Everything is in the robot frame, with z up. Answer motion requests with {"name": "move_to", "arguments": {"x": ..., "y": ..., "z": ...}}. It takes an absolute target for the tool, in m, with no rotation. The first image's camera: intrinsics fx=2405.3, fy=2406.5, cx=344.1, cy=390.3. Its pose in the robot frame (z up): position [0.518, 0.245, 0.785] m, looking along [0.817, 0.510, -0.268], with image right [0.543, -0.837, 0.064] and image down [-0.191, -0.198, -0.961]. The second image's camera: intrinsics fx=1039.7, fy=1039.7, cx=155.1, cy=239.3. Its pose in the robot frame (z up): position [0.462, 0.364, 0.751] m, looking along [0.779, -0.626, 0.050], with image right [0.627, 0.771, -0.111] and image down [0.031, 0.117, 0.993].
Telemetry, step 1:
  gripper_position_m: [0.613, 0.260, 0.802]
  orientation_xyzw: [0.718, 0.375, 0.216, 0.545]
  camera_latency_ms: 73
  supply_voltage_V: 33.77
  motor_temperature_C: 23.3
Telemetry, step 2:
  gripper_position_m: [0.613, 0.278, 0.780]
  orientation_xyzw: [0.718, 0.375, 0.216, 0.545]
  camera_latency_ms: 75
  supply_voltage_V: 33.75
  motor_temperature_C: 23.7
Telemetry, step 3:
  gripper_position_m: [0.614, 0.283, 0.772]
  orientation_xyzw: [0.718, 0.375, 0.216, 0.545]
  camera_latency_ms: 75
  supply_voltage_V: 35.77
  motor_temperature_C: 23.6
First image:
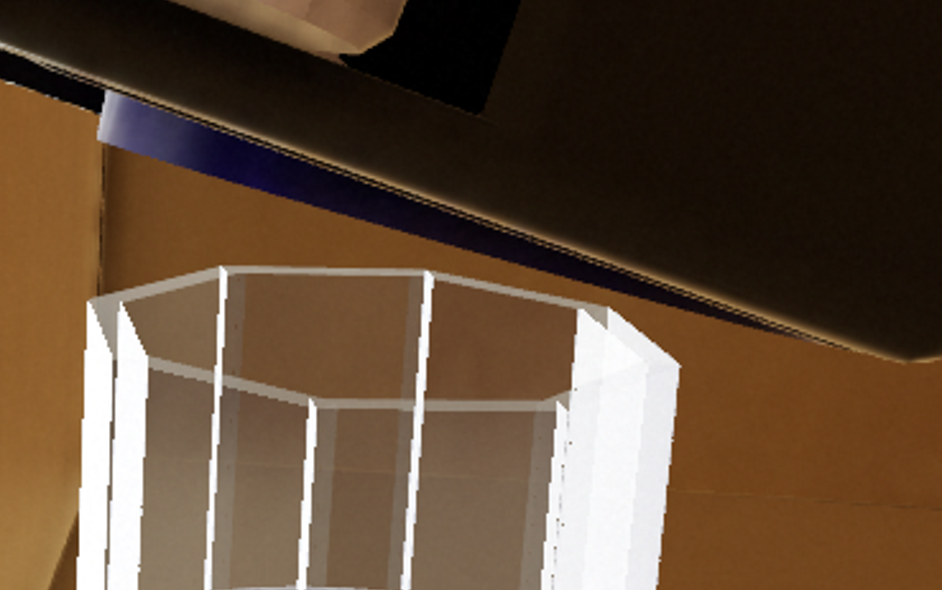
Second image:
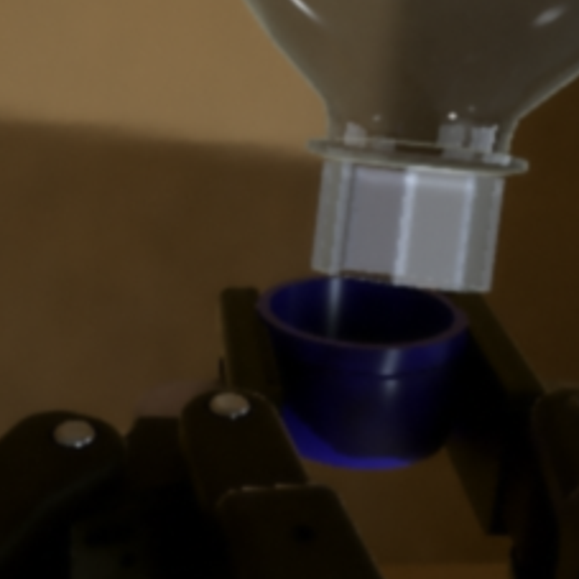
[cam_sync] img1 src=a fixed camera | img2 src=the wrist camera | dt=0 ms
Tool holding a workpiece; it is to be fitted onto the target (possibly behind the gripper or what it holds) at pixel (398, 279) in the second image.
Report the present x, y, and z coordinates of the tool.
[0.614, 0.283, 0.772]
